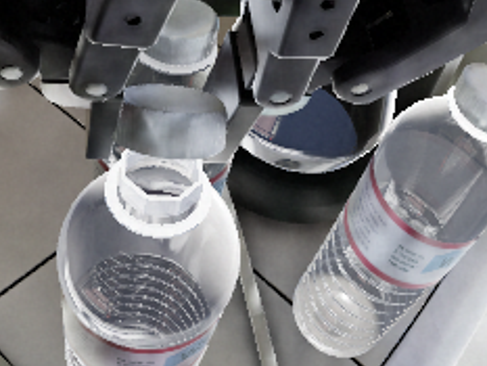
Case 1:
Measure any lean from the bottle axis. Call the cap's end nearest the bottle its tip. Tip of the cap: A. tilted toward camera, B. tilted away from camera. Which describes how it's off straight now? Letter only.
A
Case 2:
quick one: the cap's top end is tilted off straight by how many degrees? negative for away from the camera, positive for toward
-29°
